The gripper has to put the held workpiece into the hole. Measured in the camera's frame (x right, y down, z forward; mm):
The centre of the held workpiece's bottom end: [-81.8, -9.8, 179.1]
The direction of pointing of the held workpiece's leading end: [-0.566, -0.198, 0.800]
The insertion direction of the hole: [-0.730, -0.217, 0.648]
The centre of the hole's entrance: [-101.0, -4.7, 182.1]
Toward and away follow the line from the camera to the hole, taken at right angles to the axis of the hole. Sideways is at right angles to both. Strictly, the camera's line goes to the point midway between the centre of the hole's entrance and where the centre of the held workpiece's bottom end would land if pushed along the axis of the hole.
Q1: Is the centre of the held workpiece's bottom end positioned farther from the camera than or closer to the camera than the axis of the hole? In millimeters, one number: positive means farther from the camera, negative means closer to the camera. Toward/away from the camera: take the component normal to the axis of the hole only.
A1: 6.0
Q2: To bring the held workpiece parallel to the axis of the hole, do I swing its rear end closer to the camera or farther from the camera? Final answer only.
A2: farther
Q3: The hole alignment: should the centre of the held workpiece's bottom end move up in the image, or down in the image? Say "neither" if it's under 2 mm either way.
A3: down
